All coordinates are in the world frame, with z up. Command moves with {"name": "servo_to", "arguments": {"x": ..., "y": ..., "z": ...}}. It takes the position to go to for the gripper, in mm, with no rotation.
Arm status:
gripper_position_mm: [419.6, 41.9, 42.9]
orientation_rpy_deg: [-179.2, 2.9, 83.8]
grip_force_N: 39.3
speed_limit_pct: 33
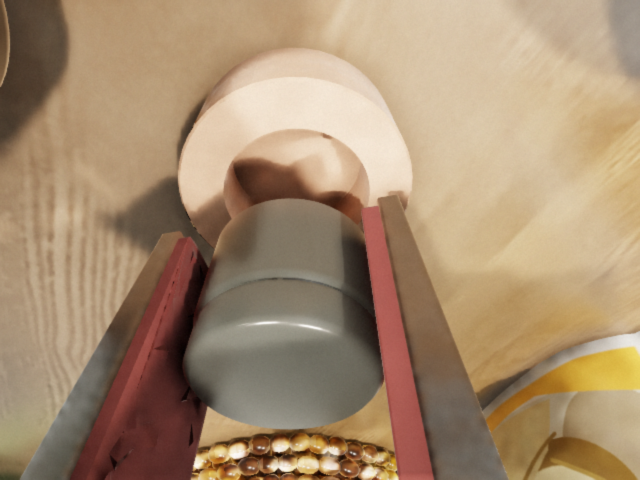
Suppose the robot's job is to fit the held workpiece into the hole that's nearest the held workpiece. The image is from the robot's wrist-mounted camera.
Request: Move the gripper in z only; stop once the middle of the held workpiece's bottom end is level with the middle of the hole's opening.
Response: {"name": "servo_to", "arguments": {"x": 419.6, "y": 41.9, "z": 24.8}}
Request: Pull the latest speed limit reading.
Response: 33%
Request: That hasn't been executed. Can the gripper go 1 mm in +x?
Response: {"name": "servo_to", "arguments": {"x": 420.6, "y": 41.9, "z": 42.9}}
